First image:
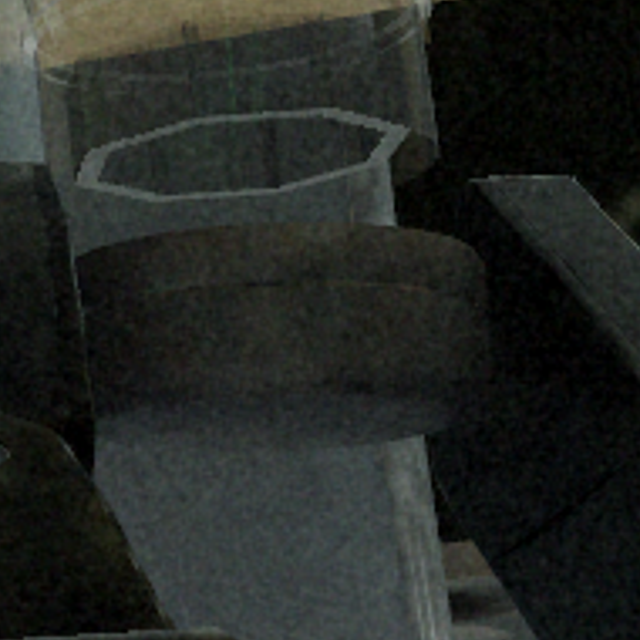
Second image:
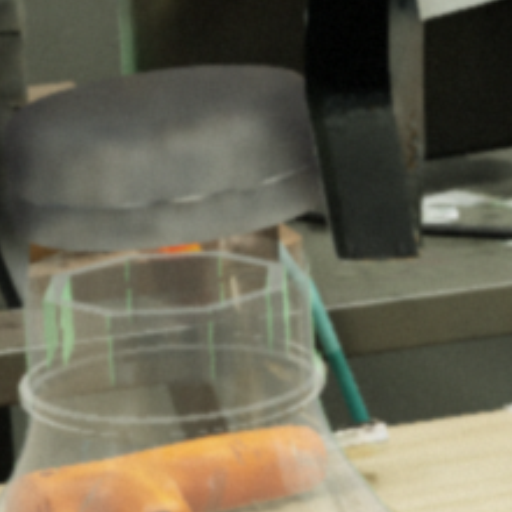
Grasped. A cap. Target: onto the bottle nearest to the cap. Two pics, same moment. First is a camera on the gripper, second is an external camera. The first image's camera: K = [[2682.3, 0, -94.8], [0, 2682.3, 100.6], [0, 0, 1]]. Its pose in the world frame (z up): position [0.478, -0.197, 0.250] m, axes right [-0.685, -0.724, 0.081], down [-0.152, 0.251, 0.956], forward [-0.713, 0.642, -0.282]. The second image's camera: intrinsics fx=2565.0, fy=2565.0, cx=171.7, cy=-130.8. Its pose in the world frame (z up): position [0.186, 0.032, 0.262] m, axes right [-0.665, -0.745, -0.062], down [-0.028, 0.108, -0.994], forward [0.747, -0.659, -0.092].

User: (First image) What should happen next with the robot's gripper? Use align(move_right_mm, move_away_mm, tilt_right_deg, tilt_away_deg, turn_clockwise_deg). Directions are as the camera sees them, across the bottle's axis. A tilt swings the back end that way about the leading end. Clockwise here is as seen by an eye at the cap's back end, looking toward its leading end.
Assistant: align(-0.8, -2.3, 4, 0, 0)
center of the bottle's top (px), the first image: [239, 157]
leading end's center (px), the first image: [265, 269]
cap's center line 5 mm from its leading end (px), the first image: [270, 349]
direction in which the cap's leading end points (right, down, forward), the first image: [-0.02, -0.96, 0.27]
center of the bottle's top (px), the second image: [165, 281]
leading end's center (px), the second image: [173, 208]
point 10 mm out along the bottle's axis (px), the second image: [158, 163]
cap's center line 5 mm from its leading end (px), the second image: [165, 149]
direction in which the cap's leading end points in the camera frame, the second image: [0.13, 0.99, 0.10]
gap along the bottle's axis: 7 mm
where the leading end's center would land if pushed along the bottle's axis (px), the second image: [178, 287]
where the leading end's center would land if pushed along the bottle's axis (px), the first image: [253, 165]
